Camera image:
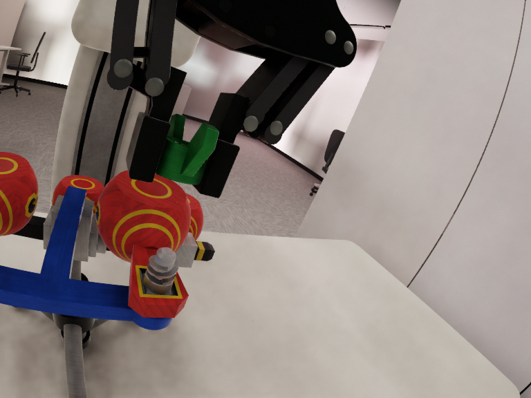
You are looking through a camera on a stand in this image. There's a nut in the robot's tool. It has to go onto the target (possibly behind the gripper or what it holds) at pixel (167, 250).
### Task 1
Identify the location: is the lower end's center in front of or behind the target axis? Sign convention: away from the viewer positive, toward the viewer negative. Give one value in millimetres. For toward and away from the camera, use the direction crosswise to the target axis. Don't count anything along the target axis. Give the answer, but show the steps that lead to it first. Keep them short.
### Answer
Lower end at (173, 175), target at (167, 250)
Gap along the axis ≈ 24.5 mm
Pushed straight on, it lands at (156, 237)
Its miss has a component of 10.2 px away from the viewer
Scale that way ≈ 1.6 px/mm
Offset = 10.2 / 1.6 = 6.4 mm
Answer: 6.4
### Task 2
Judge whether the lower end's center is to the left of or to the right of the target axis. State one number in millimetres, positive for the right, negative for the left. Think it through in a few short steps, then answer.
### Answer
Lower end at (173, 175), target at (167, 250)
Gap along the axis ≈ 24.5 mm
Pushed straight on, it lands at (156, 237)
Its miss has a component of 13.5 px to the left
Scale that way ≈ 2.82 px/mm
Offset = 13.5 / 2.82 = 4.8 mm
Answer: -4.8
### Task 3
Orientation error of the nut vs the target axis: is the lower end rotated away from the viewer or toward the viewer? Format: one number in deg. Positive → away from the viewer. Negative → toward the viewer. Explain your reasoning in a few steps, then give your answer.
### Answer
If it were straight, the nut would be seen about 70° from end-on
It's seen about 78° from end-on
Its upper end leans 78 - 70 = 8° away from the viewer, so its lower end points toward the viewer
Answer: -8
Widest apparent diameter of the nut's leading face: 55 px
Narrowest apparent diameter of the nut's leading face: 12 px
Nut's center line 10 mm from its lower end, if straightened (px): (183, 146)
